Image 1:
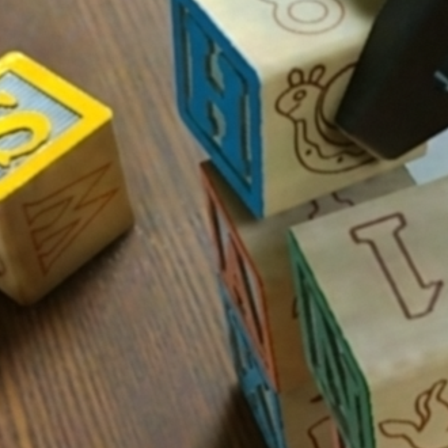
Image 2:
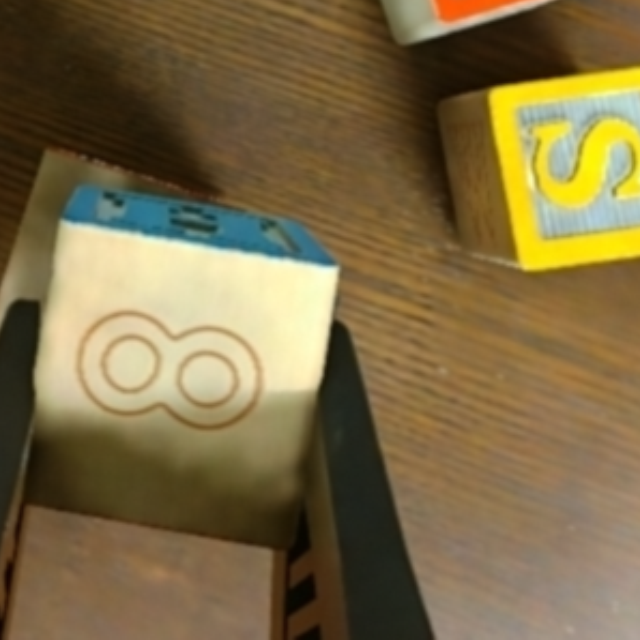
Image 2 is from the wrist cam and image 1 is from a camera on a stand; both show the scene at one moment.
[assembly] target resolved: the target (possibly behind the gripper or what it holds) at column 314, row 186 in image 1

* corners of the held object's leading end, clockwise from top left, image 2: (79, 183), (299, 221), (262, 446), (42, 407)
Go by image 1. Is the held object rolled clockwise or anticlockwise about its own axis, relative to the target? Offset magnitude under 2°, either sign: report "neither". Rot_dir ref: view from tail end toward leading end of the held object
anticlockwise
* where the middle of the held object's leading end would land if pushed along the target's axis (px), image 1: (302, 151)
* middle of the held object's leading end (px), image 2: (170, 314)
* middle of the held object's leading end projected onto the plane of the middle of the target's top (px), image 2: (169, 311)
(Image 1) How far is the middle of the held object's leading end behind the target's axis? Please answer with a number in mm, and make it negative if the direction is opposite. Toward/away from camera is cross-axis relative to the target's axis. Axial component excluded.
8.1
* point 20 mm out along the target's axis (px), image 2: (110, 303)
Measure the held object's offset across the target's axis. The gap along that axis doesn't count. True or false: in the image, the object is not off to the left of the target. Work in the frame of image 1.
False
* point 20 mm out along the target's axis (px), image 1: (302, 95)
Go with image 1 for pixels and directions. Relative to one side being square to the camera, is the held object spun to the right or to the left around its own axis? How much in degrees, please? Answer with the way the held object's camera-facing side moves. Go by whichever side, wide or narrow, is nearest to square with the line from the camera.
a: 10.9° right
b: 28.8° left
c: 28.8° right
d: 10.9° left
c
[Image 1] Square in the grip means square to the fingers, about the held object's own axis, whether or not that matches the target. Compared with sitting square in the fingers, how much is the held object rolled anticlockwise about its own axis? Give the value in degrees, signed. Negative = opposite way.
-5.3
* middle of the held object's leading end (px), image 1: (300, 138)
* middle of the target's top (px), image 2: (114, 284)
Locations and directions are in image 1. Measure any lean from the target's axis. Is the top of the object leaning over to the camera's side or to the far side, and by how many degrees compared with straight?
To the far side, 2.8 degrees.
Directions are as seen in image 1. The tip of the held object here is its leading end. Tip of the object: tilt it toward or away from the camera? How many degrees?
Away, 2.8°
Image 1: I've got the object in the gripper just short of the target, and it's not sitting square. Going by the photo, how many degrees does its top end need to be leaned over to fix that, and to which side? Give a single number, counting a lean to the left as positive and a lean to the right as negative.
5.4°
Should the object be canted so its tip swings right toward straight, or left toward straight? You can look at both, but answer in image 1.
Right
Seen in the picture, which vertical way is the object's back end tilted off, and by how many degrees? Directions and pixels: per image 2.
Down, 6.0°
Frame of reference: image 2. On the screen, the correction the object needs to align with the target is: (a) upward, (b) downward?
(a) upward
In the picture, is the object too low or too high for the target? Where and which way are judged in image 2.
It's too low in the picture.
